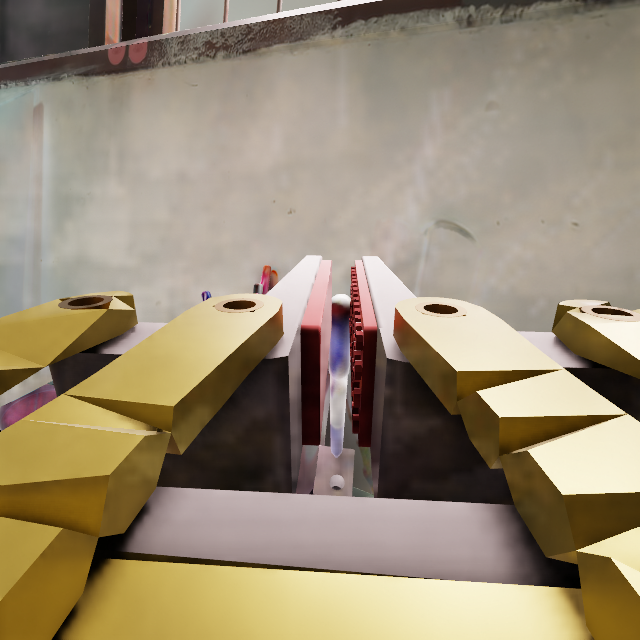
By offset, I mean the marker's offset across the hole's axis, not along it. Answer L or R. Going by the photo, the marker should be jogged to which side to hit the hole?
R
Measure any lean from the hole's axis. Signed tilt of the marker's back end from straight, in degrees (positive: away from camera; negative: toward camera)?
-6°
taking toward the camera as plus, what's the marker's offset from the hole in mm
-3 mm
